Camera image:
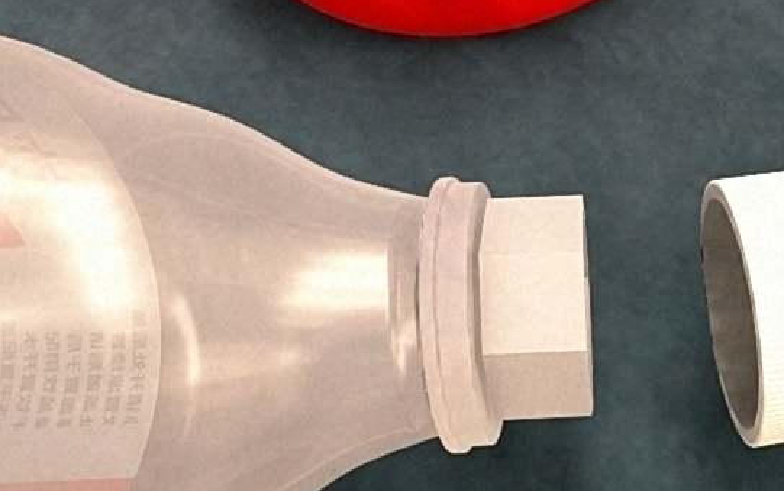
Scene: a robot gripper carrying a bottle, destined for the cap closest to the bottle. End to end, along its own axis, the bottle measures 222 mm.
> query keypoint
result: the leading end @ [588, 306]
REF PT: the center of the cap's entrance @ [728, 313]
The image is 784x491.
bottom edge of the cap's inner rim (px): [745, 429]
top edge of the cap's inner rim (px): [710, 198]
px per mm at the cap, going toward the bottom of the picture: 8.4
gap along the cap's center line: 16.3 mm
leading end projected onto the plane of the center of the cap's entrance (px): [724, 286]
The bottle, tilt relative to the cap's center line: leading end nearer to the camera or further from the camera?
nearer
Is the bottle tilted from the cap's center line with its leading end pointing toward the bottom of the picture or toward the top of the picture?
down
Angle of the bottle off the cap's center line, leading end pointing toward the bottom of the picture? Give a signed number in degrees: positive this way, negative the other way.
6
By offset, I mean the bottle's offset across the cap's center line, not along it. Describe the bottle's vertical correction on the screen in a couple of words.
Move it down
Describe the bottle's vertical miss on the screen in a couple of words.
Too far up
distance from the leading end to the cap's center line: 3.3 mm
